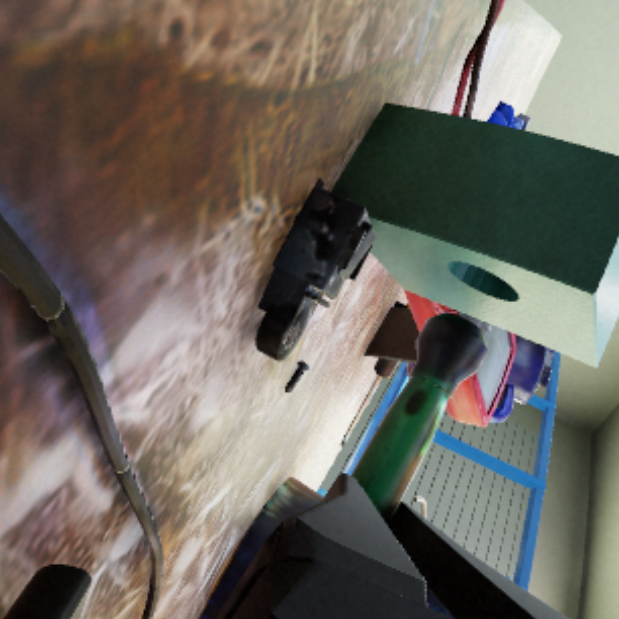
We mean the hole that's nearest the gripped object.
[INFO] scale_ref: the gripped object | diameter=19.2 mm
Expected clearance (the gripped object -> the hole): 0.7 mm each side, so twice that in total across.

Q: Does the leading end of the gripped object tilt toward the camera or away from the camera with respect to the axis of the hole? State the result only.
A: away
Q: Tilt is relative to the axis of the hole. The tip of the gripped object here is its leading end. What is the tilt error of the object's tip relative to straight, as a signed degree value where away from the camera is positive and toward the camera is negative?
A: +6°
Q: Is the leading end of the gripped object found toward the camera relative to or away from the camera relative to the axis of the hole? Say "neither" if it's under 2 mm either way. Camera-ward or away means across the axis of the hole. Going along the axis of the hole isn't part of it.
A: away
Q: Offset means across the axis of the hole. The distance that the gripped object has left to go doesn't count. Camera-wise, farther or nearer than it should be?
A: Farther
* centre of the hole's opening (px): [483, 281]
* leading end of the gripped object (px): [462, 325]
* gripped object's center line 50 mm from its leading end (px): [377, 484]
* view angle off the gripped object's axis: 74°
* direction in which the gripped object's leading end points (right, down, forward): [0.47, -0.87, 0.17]
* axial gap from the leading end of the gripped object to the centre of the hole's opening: 10 mm
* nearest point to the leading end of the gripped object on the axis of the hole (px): [466, 316]
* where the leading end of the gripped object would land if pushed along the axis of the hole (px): [478, 293]
